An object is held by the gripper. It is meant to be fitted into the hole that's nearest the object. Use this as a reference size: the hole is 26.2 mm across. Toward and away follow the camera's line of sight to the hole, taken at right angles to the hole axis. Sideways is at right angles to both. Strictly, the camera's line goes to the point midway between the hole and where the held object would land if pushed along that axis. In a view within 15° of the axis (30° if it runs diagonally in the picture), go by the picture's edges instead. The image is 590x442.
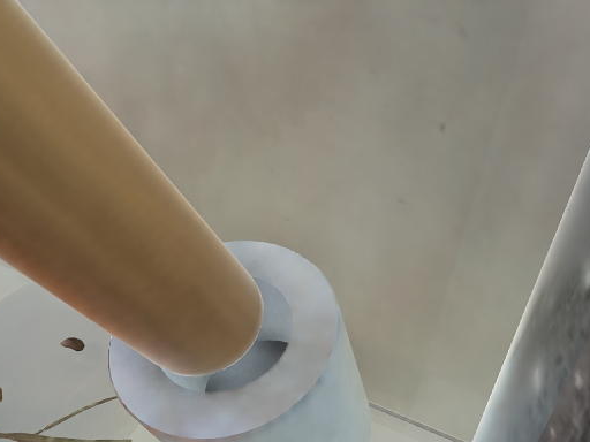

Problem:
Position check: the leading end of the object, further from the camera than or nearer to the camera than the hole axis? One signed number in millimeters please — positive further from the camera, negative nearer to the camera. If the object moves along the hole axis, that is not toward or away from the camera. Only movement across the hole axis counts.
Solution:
-1

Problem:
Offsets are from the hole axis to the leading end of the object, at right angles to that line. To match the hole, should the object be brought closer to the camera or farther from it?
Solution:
Farther

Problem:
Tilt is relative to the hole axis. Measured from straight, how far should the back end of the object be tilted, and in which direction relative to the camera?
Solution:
3°, away from the camera

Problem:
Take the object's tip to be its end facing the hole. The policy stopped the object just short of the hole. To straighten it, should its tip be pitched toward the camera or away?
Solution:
Its tip should be pitched toward the camera.

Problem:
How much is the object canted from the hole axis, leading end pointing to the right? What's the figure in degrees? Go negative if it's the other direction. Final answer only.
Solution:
6
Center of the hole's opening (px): [224, 330]
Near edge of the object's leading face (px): [236, 366]
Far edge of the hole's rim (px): [194, 285]
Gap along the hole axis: 5 mm
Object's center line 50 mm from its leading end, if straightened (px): [62, 102]
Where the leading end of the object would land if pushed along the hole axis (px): [219, 339]
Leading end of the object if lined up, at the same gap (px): [214, 316]
